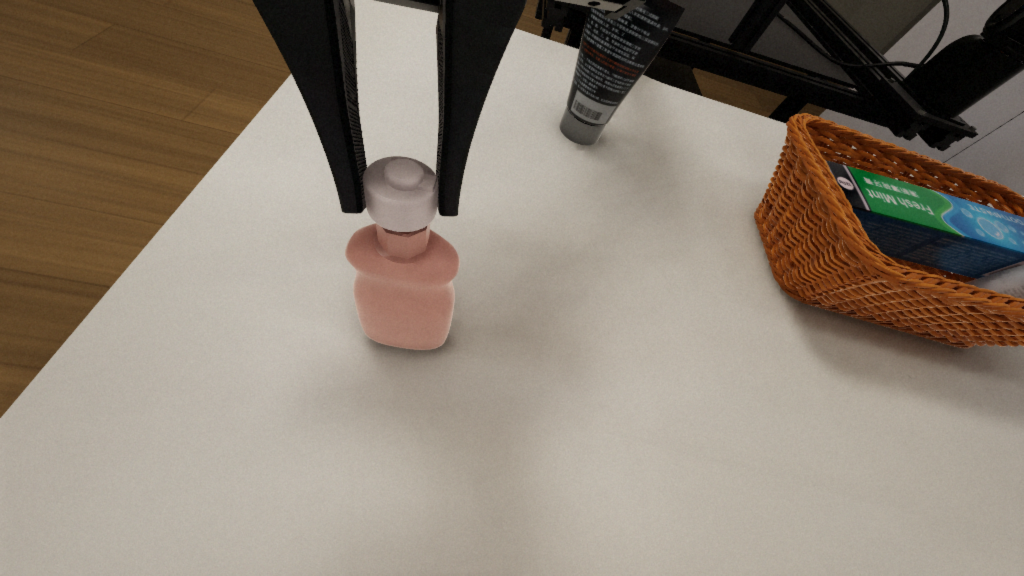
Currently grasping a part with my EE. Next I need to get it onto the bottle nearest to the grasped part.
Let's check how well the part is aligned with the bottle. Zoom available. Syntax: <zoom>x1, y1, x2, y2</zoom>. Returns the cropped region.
<zoom>350, 150, 460, 260</zoom>
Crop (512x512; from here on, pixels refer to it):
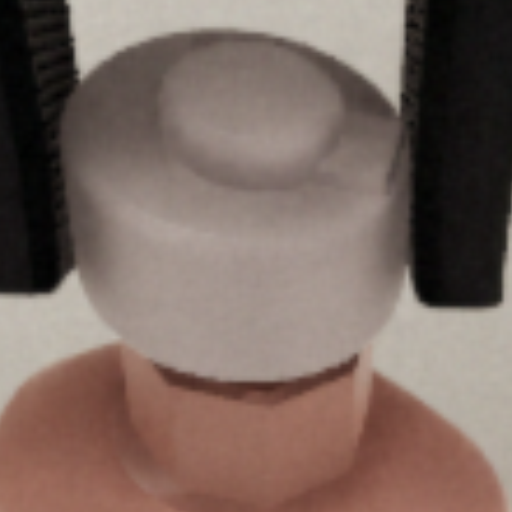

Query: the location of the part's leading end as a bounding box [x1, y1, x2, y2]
[78, 166, 403, 389]

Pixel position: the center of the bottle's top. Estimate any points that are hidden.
[248, 309]

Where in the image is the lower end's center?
[245, 273]

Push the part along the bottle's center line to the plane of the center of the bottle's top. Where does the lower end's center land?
[245, 281]

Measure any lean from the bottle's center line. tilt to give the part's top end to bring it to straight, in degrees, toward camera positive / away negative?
+3°

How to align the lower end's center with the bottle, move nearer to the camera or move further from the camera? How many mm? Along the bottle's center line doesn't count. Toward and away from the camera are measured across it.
3 mm nearer

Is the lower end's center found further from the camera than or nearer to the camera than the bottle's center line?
Further
